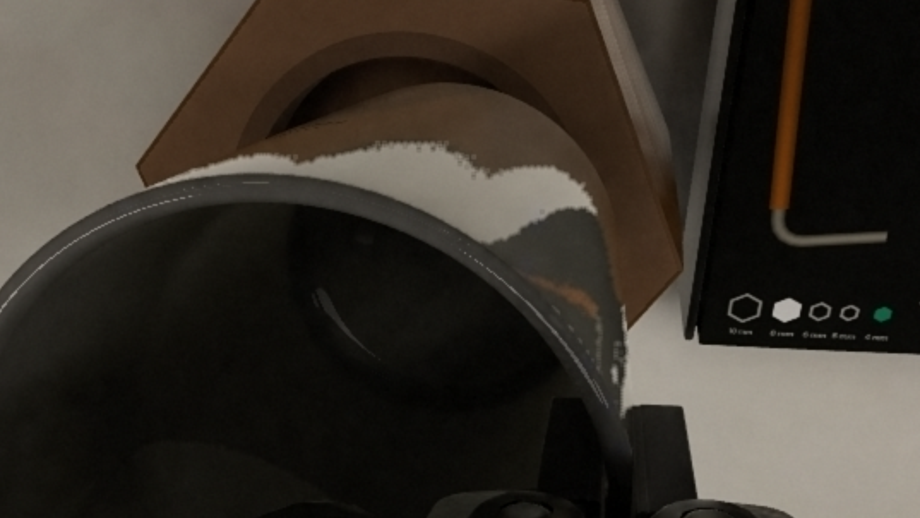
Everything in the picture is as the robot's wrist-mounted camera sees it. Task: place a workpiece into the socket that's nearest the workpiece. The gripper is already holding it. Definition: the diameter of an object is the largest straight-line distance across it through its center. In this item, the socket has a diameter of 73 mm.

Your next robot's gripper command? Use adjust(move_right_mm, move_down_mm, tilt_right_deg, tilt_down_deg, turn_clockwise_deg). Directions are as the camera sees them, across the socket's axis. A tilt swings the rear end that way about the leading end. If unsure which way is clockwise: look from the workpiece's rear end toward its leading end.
adjust(-14.2, -0.2, 0, 0, 0)
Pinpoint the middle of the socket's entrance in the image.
(408, 218)
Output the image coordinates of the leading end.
(451, 251)
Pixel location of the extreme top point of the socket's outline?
(401, 56)
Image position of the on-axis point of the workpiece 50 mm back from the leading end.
(406, 325)
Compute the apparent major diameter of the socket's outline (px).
324 px
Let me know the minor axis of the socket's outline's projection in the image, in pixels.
303 px
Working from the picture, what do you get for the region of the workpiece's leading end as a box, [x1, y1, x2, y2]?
[287, 83, 617, 406]
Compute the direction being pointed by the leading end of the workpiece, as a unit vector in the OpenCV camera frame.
[0.07, -0.33, 0.94]
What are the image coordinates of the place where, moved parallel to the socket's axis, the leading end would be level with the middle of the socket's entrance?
(470, 220)
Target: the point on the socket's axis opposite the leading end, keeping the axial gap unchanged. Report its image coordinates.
(384, 249)
